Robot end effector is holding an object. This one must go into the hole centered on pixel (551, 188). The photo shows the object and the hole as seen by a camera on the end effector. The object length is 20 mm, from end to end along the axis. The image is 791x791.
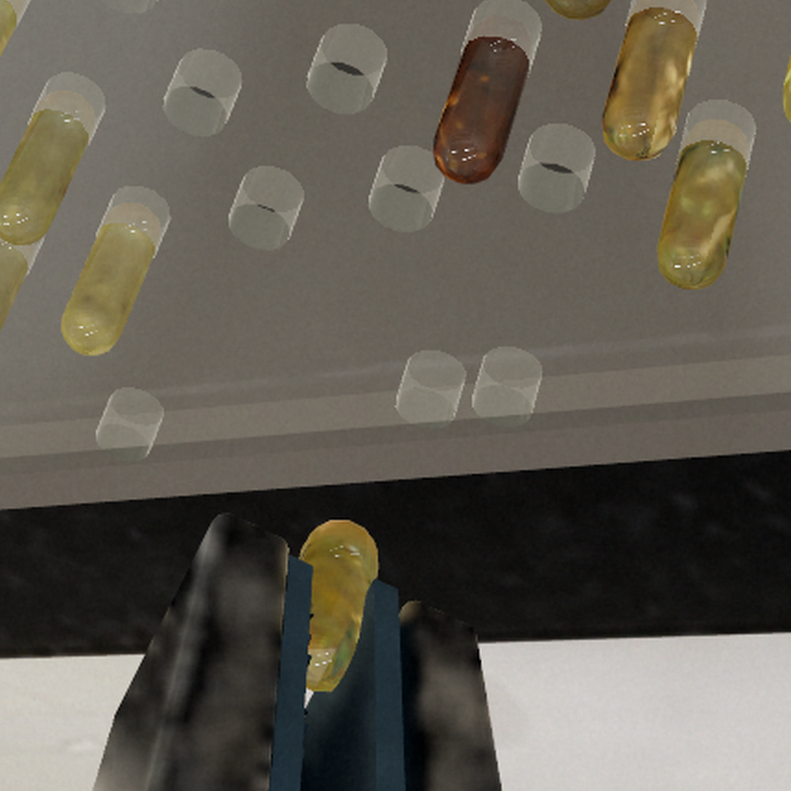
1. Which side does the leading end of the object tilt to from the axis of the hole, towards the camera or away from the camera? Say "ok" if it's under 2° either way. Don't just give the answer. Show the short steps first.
If it were straight, the object would be seen about 54° from end-on
It's seen about 31° from end-on
Its rear end leans 54 - 31 = 23° towards the camera, so its leading end points away from the camera
So: away
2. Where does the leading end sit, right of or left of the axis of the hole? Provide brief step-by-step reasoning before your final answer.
Leading end at (343, 538), hole at (551, 188)
Gap along the axis ≈ 49.4 mm
Pushed straight in, it lands at (474, 122)
Its miss has a component of 91.8 px left
Scale that way ≈ 10.9 px/mm
Offset = 91.8 / 10.9 = 8.4 mm
So: left
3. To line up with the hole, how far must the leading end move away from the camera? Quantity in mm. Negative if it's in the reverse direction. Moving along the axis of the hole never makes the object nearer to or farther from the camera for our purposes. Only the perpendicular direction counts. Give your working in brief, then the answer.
Leading end at (343, 538), hole at (551, 188)
Gap along the axis ≈ 49.4 mm
Pushed straight in, it lands at (474, 122)
Its miss has a component of 41.8 px towards the camera
Scale that way ≈ 7.82 px/mm
Offset = 41.8 / 7.82 = 5.3 mm
So: 5.3
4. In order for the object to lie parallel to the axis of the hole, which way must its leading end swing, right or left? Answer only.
right
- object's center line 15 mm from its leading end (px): (324, 640)
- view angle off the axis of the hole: 45°
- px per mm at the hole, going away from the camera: 7.7
